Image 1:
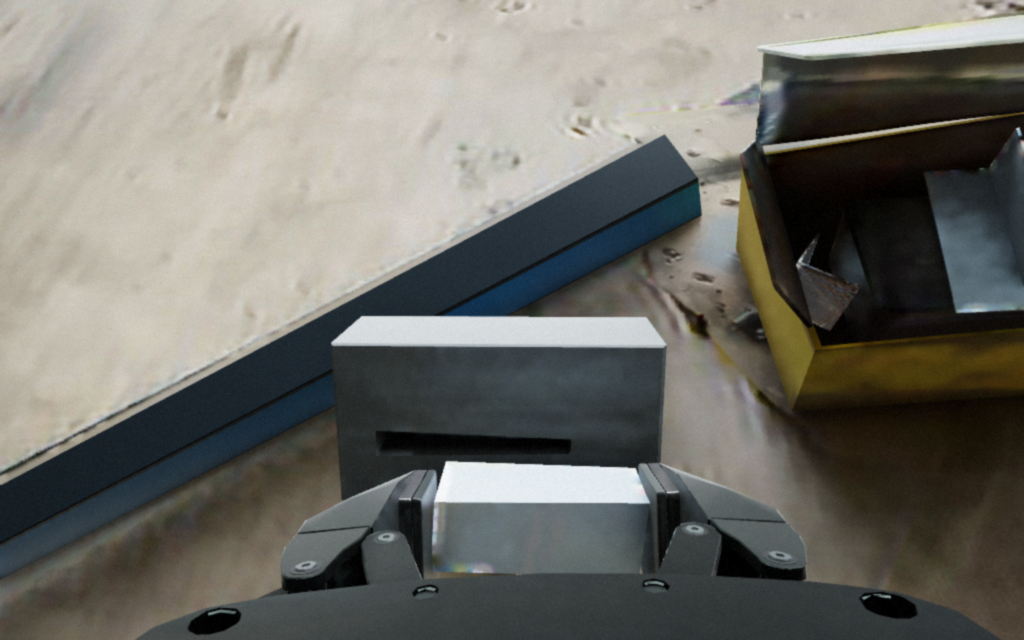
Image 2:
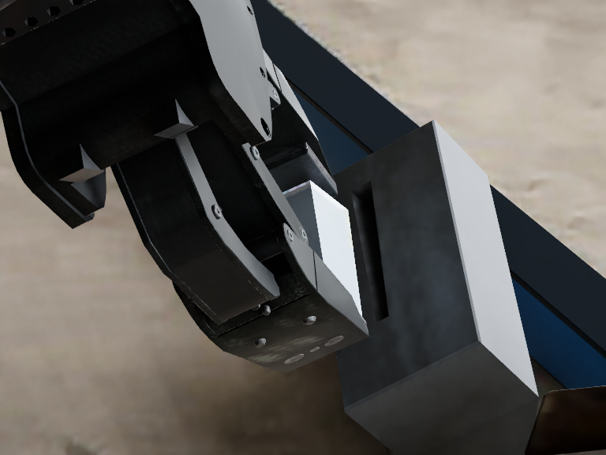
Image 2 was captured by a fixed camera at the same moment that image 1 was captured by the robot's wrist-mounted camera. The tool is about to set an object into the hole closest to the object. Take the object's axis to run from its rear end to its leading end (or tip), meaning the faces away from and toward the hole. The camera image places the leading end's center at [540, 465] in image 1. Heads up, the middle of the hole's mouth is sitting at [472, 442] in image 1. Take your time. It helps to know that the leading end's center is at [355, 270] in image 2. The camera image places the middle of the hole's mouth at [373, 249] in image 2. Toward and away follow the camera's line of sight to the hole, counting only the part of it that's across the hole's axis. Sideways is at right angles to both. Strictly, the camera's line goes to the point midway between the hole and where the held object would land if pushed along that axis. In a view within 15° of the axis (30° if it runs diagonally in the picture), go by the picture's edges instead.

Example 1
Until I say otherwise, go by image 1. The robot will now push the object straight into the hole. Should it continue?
No. Move the object 1.81 cm to the left and 0.22 cm further from the camera. Then guide it straight in.
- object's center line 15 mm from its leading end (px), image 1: [539, 495]
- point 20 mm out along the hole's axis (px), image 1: [465, 476]
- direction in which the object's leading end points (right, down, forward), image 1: [0.05, -0.23, 0.97]
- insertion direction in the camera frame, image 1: [0.03, -0.23, 0.97]
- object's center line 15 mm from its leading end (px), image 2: [326, 243]
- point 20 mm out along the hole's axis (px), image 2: [336, 214]
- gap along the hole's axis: 1.45 cm
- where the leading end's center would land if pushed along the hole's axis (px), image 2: [382, 295]
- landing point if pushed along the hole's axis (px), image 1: [539, 442]
